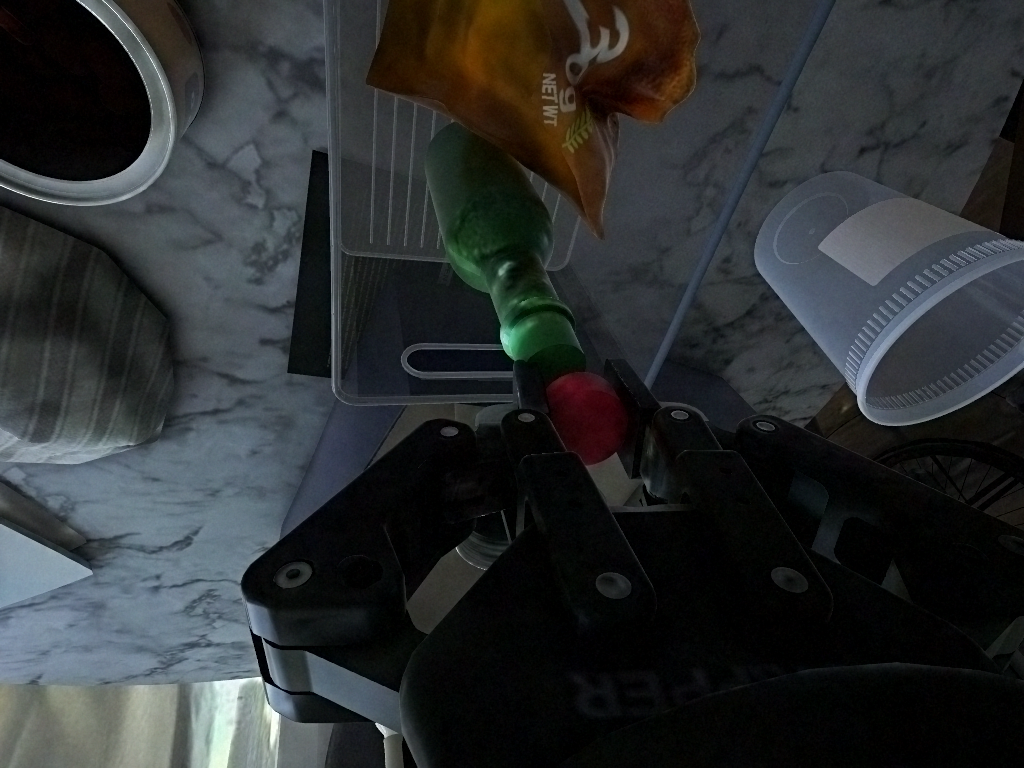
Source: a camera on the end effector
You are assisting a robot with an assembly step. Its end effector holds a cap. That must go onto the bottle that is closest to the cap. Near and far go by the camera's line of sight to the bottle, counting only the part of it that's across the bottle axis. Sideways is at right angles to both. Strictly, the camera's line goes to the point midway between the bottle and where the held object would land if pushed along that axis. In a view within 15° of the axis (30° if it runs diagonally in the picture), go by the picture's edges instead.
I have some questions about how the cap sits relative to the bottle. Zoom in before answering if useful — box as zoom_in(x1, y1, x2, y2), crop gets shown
zoom_in(470, 310, 640, 480)
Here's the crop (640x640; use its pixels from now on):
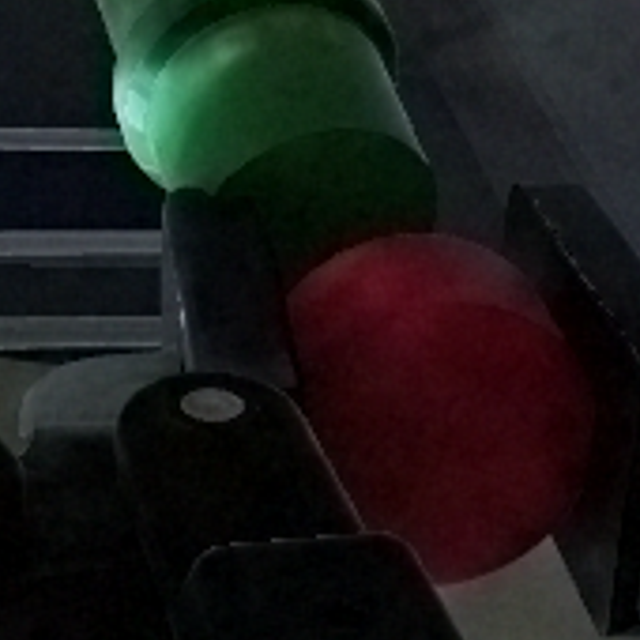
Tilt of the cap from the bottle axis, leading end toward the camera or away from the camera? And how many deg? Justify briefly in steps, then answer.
Leading end at [403, 370]
10 mm back along its center line: [431, 432]
If it were straight, that would be at [443, 463]
The difference has a component of 27.2 px toward the camera
At about 8.37 px/mm, that's 27.2 / 8.37 = 3.2 mm
Its back end leans asin(3.2 / 10) = 19° that way, so its leading end points away from the camera
So: Away, 19°
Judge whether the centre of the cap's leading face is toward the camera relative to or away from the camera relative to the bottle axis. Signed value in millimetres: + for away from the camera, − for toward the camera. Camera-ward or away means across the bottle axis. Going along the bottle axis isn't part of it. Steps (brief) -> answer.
Leading end at [403, 370], bottle at [317, 229]
Gap along the axis ≈ 15.3 mm
Pushed straight on, it lands at [348, 244]
Its miss has a component of 25.8 px away from the camera
Scale that way ≈ 8.44 px/mm
Offset = 25.8 / 8.44 = 3.1 mm
So: 3.1
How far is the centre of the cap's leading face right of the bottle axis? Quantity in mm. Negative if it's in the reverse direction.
1.9
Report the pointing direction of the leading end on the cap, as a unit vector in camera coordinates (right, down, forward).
[-0.10, -0.42, 0.90]
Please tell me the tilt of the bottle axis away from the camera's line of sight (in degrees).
45°
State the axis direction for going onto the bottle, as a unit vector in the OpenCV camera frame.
[-0.22, -0.66, 0.72]
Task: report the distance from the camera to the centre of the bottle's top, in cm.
16.9 cm
